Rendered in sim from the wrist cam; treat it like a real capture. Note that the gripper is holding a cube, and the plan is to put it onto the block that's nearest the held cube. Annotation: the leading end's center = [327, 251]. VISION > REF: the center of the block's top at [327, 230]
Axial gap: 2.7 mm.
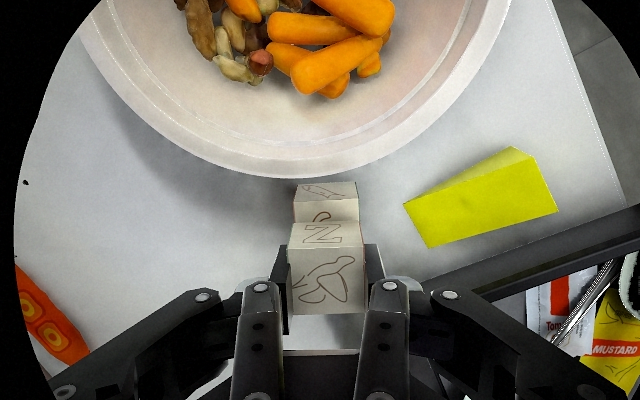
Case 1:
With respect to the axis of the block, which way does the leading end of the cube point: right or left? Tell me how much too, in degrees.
0 degrees

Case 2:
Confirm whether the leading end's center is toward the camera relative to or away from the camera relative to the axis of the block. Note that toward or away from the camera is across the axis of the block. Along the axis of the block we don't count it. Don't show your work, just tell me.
Away

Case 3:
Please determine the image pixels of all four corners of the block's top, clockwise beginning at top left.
[291, 201], [359, 197], [362, 258], [297, 261]

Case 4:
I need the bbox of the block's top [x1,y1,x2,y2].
[291, 197, 362, 261]

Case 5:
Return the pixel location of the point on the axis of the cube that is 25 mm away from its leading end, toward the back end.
[327, 276]

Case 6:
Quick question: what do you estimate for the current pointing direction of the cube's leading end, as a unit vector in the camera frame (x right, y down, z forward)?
[0.02, -0.30, 0.95]

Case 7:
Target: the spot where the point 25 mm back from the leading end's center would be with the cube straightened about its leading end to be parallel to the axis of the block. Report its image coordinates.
[327, 277]

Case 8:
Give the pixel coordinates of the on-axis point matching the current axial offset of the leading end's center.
[327, 232]
